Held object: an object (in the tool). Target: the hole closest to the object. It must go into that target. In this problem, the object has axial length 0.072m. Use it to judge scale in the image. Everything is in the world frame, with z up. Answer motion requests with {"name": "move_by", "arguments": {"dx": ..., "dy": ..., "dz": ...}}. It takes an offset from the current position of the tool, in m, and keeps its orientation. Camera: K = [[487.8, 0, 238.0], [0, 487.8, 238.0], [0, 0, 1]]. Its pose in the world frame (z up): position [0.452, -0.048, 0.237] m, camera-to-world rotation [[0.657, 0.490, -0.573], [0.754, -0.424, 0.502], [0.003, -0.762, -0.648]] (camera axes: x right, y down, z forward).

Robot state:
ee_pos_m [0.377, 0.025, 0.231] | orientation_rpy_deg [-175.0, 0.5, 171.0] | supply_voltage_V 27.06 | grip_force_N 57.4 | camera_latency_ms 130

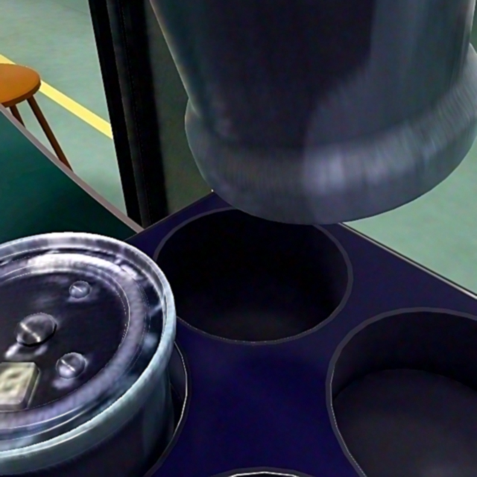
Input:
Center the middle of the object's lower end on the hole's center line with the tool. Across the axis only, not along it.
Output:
{"name": "move_by", "arguments": {"dx": -0.028, "dy": 0.000, "dz": 0.000}}
